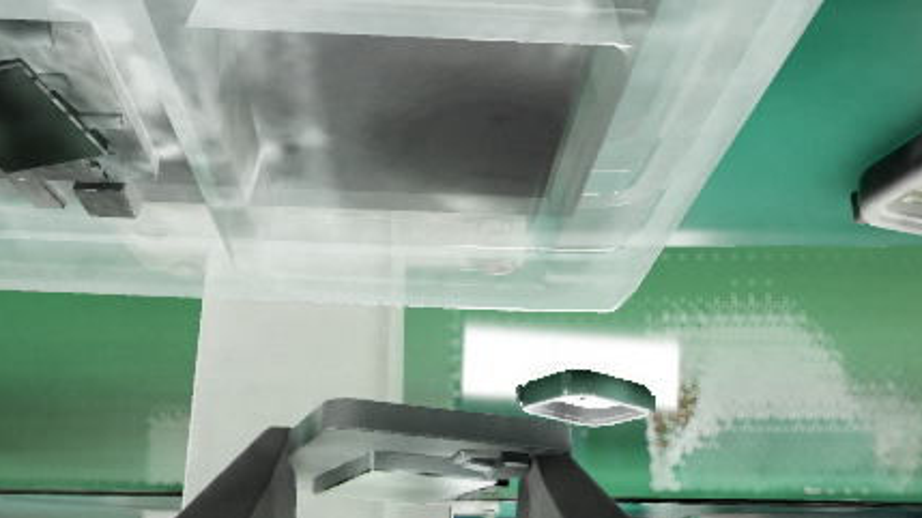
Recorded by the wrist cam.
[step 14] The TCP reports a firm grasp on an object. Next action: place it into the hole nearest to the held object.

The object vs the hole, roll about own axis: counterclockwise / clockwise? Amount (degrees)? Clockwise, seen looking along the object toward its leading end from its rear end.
20° clockwise

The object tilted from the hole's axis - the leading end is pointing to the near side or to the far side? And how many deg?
0°

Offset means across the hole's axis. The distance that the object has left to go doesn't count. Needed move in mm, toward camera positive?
2.7 mm

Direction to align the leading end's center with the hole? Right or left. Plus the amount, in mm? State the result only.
0.2 mm left

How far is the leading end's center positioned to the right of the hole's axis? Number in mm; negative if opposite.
0.2

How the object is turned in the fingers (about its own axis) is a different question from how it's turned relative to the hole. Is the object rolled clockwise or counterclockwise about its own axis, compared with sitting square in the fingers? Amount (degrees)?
20° clockwise
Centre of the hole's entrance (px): [407, 187]
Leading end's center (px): [399, 445]
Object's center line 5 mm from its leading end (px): [398, 485]
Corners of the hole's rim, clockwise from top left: [188, 30], [634, 49], [541, 283], [267, 273]
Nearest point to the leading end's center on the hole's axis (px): [398, 440]
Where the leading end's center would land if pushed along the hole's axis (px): [408, 197]
